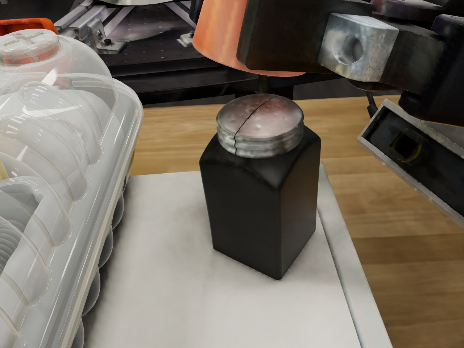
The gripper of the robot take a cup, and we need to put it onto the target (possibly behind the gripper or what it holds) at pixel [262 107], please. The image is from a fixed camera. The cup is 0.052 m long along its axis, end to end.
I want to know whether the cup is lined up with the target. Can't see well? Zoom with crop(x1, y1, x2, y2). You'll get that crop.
crop(170, 0, 340, 170)
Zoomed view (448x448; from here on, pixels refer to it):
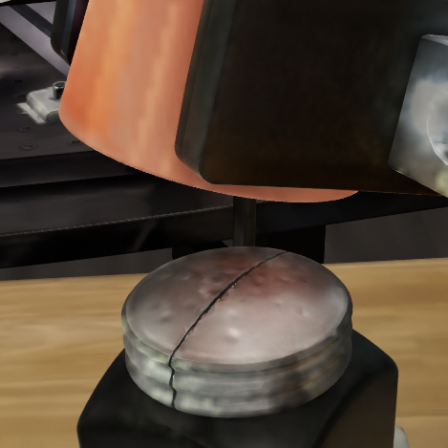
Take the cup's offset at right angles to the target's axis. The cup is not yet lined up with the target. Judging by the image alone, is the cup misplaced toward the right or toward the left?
Toward the left
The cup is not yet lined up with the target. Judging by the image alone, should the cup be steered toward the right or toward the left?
Toward the right
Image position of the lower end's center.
(212, 146)
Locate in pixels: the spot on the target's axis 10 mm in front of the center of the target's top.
(243, 213)
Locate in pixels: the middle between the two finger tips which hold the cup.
(117, 20)
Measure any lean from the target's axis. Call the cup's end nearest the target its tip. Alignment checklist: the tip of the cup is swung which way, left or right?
left
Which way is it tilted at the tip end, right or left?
left
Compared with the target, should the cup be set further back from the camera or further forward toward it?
Further forward
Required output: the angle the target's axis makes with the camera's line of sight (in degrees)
60 deg
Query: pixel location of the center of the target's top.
(243, 282)
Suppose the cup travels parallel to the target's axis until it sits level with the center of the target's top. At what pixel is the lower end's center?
(215, 255)
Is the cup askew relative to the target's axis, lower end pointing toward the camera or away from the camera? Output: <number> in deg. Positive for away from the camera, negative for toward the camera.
-7
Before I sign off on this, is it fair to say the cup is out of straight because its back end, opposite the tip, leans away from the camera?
Yes
